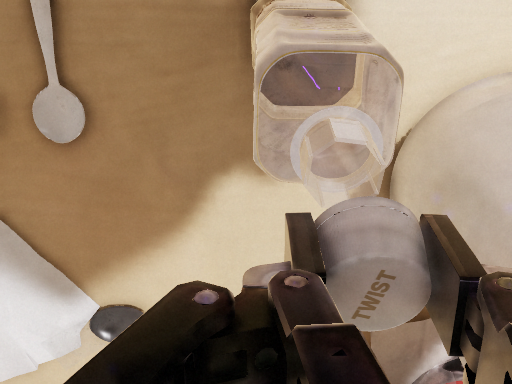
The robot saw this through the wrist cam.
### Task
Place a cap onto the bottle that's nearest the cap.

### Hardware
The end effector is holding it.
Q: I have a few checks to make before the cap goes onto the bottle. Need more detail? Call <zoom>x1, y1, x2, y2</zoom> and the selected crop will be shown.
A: <zoom>262, 50, 512, 300</zoom>
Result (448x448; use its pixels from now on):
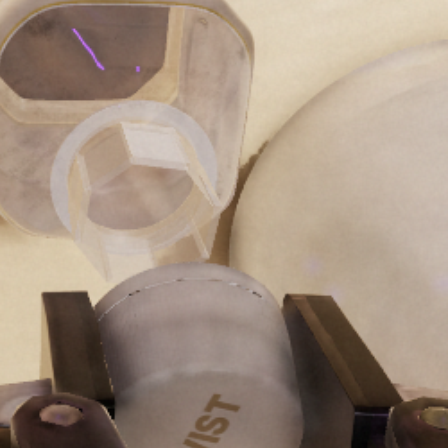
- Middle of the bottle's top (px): [147, 224]
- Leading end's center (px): [182, 340]
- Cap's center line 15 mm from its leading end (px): [195, 409]
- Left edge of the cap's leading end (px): [84, 363]
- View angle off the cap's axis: 43.5 degrees
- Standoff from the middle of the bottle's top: 26.6 mm
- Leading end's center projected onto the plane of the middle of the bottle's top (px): [157, 264]
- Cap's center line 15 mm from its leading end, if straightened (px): [198, 393]

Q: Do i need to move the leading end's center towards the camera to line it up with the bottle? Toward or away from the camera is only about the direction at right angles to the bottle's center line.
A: Yes

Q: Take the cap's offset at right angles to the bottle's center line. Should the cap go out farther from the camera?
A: No

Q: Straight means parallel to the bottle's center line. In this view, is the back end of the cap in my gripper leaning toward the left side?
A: Yes

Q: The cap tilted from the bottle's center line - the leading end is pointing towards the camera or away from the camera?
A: Towards

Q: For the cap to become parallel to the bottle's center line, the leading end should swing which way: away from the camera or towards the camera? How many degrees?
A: 10.6 degrees away
